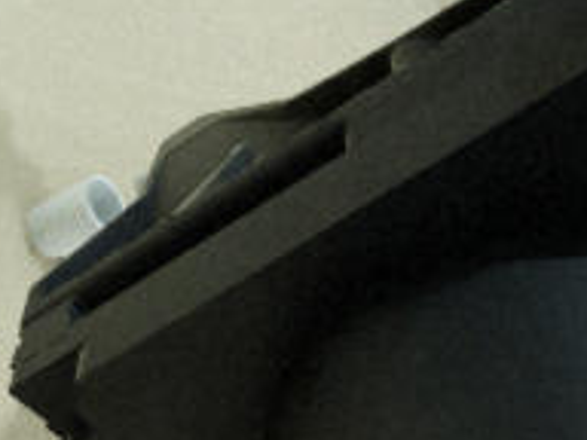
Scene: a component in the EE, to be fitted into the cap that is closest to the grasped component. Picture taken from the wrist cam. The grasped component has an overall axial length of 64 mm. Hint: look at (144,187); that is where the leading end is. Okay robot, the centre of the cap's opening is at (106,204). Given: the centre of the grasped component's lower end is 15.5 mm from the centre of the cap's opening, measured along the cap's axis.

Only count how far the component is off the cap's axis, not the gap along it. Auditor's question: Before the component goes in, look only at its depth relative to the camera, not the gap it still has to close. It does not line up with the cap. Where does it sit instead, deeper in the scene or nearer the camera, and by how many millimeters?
Nearer the camera, 7 mm

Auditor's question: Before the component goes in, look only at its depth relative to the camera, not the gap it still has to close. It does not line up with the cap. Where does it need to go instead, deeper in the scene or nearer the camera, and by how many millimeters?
Deeper in the scene, 7 mm

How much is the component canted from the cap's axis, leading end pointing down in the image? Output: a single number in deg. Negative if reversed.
-6

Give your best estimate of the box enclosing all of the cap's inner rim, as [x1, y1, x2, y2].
[87, 179, 123, 229]

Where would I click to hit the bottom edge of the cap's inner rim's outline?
(117,229)

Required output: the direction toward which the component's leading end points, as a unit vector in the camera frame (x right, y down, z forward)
[-0.82, 0.20, 0.54]

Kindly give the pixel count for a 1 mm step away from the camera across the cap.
2.3

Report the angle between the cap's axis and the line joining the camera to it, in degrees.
57

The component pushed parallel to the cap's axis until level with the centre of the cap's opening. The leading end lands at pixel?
(91,211)

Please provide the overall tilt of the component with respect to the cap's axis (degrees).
14
